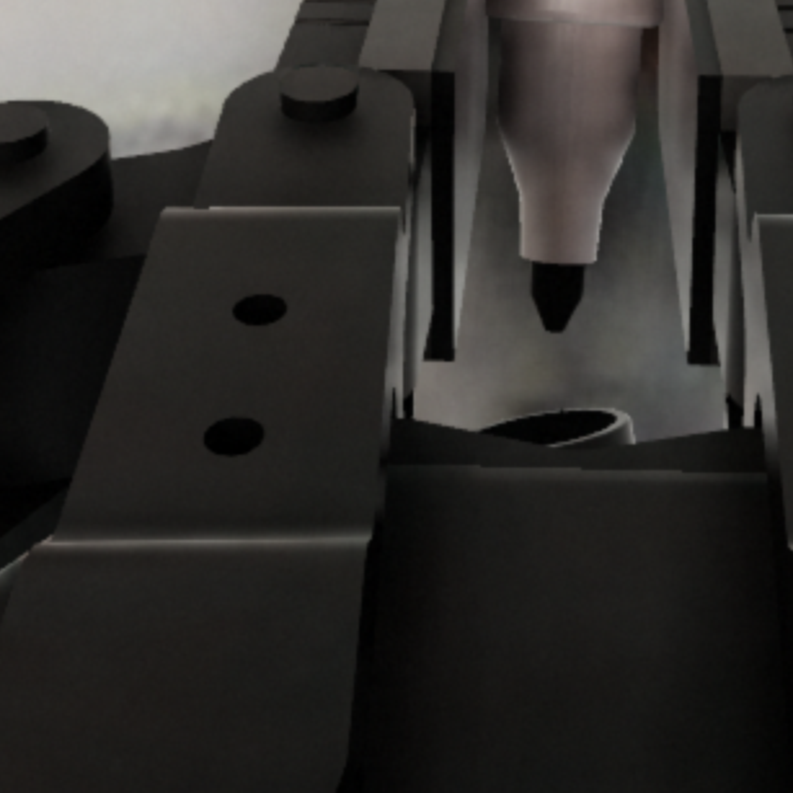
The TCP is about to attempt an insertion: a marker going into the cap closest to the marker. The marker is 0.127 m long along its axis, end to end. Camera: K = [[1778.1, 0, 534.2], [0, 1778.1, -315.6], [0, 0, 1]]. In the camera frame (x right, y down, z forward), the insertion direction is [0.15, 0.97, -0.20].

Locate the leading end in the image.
(554, 330)
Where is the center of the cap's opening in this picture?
(541, 429)
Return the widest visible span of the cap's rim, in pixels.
151 px
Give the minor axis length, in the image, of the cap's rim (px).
32 px
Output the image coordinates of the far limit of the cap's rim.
(540, 414)
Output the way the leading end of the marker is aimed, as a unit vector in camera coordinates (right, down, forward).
[-0.06, 0.99, -0.16]
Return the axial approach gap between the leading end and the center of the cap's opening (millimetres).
8 mm
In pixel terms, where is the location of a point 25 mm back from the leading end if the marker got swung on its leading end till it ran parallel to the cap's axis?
(511, 35)
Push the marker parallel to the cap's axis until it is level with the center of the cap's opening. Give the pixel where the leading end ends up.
(568, 426)
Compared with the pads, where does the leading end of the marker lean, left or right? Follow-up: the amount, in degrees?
left, 2°
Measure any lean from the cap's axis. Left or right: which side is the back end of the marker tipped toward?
Right
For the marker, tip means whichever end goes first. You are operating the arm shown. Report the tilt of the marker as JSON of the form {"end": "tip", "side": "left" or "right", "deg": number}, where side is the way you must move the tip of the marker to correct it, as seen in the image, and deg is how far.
{"end": "tip", "side": "right", "deg": 12}
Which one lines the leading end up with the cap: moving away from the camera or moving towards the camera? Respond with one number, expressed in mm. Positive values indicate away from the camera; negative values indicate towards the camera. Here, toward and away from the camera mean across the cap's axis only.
0
